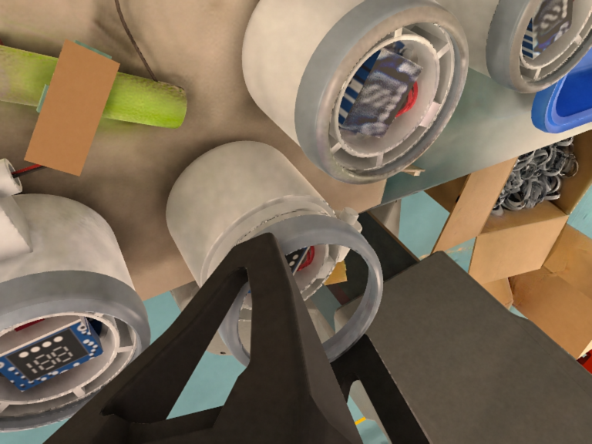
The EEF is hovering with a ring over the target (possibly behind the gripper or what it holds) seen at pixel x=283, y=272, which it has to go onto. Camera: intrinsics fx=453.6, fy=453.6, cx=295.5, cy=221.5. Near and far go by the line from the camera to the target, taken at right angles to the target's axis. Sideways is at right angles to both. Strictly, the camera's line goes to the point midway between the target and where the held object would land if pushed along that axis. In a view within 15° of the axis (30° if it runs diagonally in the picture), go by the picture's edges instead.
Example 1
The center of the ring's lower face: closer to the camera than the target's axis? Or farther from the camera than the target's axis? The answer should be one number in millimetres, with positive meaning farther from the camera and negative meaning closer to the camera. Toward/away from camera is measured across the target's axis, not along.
-0.4
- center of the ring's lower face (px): [297, 292]
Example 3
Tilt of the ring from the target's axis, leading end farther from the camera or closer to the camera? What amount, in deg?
farther, 16°
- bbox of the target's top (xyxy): [217, 215, 342, 321]
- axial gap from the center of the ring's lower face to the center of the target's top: 10.8 mm
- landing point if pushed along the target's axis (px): [283, 271]
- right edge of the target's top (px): [340, 231]
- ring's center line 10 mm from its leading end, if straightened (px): [312, 313]
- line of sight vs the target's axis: 55°
